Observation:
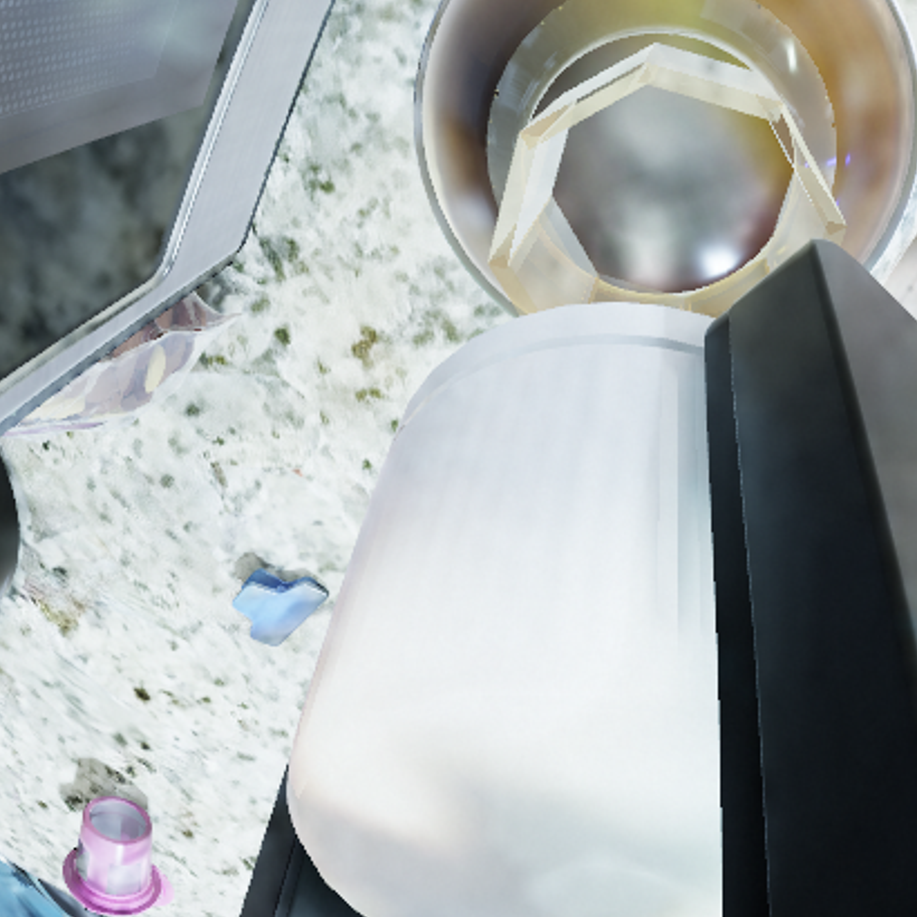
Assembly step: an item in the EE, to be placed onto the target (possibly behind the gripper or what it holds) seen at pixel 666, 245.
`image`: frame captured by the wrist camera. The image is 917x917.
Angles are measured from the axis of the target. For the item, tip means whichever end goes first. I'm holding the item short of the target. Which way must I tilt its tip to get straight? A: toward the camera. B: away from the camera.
B
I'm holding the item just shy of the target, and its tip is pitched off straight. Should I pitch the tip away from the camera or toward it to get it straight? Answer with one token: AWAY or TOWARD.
AWAY
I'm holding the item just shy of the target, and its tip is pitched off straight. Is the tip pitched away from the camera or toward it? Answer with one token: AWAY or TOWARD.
TOWARD
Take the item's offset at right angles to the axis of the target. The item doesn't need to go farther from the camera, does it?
No, it doesn't.
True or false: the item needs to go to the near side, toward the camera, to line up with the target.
True
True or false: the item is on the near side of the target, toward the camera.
False
